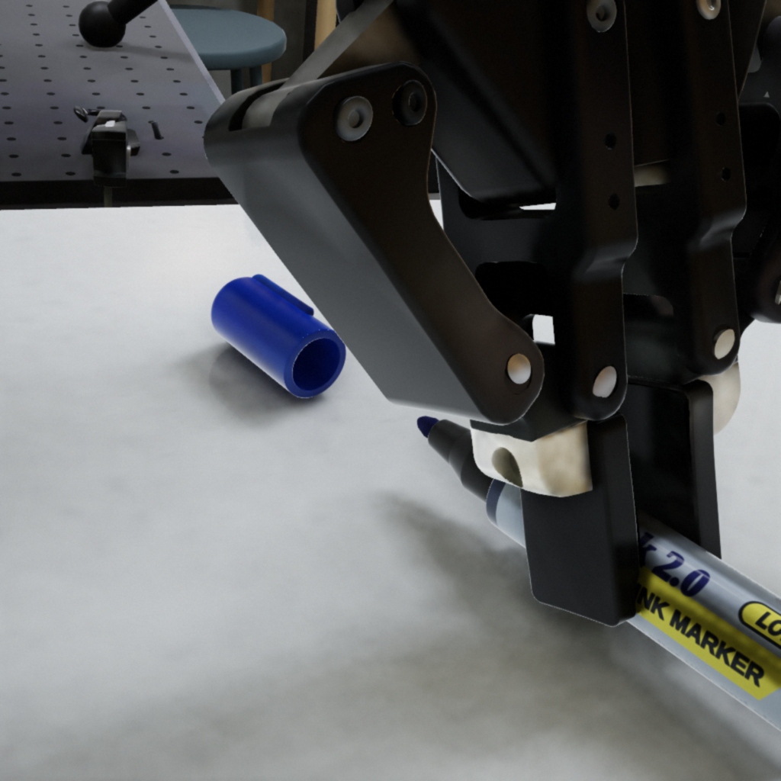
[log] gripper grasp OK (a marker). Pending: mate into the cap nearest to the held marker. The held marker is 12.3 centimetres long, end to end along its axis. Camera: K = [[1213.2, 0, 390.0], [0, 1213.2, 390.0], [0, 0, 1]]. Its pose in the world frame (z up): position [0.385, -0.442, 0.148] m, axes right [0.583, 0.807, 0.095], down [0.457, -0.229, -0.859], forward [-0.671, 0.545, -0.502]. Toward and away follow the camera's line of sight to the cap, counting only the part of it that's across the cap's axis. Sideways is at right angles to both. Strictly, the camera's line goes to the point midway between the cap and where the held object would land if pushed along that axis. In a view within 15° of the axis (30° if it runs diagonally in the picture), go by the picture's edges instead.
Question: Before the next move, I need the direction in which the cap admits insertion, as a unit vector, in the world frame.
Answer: [-1.00, -0.05, 0.00]
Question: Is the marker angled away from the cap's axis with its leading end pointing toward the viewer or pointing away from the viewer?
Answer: Away
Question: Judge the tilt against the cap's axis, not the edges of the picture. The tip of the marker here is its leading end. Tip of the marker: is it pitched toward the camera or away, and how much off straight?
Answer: Away, 1.5°
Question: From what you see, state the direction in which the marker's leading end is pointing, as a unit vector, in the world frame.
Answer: [-1.00, -0.05, -0.04]
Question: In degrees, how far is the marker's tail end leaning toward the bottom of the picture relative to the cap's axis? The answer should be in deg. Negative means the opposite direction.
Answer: -1.4
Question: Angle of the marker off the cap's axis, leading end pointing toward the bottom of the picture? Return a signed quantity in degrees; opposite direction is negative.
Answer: 1.4
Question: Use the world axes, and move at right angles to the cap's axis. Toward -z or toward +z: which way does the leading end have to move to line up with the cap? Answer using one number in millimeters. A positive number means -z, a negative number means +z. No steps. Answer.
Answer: 3
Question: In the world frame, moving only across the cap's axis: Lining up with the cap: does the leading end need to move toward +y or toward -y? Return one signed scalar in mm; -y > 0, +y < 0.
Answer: 2
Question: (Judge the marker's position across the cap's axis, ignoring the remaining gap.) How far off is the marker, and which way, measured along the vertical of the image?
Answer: 4 mm toward the top
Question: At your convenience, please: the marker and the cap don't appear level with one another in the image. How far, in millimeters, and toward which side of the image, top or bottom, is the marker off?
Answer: Toward the top, 4 mm
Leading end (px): (418, 419)
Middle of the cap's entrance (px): (316, 364)
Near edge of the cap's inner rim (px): (299, 352)
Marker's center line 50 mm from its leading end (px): (589, 534)
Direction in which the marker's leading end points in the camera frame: [-0.62, -0.41, 0.66]
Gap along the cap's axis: 34 mm
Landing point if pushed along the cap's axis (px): (325, 352)
